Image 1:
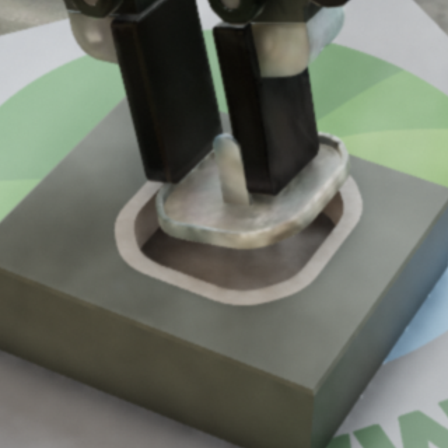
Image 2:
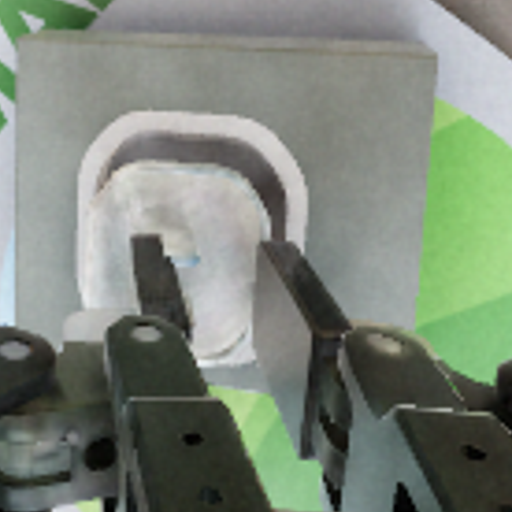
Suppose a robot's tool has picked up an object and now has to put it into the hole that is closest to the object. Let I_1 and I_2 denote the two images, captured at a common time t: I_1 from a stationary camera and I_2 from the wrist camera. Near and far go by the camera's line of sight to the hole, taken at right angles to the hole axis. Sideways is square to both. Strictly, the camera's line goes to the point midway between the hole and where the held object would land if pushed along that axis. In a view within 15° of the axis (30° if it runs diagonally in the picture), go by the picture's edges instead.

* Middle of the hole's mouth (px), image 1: [239, 215]
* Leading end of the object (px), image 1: [254, 191]
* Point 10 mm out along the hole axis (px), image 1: [240, 176]
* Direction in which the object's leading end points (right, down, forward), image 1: [0.18, 0.83, 0.53]
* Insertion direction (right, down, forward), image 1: [0.00, 0.76, 0.65]
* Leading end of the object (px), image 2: [173, 261]
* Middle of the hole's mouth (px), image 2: [185, 238]
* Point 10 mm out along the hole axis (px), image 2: [178, 255]
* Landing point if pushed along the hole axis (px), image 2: [177, 253]
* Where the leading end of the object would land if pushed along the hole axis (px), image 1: [253, 209]

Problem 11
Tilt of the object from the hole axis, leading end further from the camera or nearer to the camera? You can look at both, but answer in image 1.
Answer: Nearer

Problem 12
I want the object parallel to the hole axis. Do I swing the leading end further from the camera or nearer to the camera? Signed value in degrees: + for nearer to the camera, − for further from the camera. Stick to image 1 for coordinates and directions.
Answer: -7

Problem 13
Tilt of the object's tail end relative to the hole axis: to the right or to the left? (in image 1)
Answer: Left

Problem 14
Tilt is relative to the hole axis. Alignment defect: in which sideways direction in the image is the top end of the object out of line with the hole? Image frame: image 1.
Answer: Left

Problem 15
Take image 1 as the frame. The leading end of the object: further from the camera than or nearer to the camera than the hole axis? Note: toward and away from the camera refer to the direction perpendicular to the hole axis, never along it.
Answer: Further

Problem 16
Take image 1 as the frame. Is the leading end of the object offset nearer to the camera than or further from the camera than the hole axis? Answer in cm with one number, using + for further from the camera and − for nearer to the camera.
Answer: 0.22

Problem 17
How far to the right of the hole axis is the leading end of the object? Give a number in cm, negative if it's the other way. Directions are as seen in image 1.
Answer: 0.29

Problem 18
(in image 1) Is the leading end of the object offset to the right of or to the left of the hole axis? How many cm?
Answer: 0.29 cm right

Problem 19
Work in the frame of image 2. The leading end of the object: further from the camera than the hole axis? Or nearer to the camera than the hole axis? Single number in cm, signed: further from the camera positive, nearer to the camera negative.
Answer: 0.36
